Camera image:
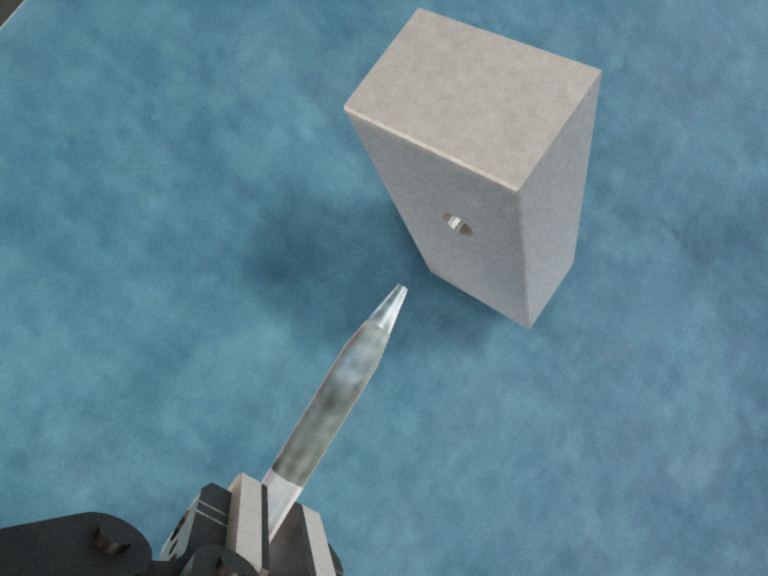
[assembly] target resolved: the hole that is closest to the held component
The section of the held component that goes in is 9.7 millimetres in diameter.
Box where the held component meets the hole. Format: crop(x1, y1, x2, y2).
crop(230, 110, 550, 430)
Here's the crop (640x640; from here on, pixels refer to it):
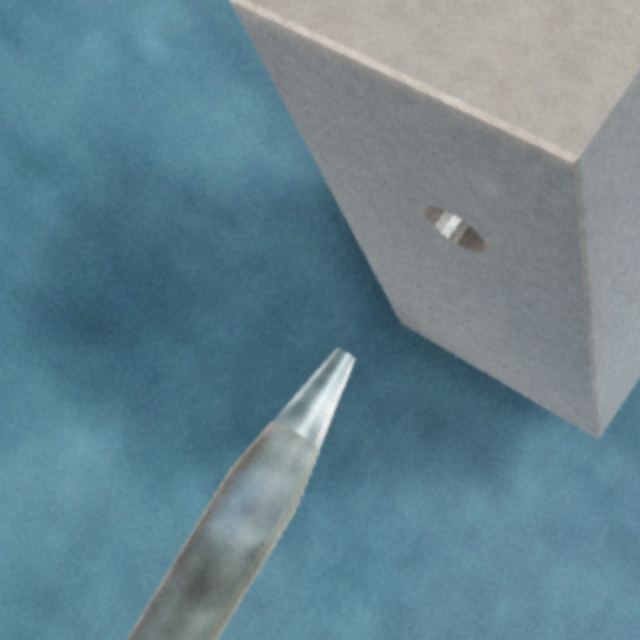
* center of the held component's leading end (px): [345, 354]
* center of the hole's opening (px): [455, 229]
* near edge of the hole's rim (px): [462, 220]
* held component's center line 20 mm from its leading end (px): [264, 487]
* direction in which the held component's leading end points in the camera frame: [0.51, -0.84, 0.19]
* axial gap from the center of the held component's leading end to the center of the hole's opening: 25 mm
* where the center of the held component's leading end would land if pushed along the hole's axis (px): [452, 204]

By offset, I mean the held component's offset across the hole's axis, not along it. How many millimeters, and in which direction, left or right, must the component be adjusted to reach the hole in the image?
2 mm, right

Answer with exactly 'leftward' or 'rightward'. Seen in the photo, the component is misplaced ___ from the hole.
leftward

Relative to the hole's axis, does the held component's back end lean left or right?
right

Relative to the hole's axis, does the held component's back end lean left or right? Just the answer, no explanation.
right

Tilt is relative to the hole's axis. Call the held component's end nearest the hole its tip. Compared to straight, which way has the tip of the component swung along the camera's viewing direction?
Away from the camera

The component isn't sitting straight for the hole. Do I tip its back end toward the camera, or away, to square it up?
Away

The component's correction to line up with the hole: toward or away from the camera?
Away

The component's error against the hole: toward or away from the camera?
Toward
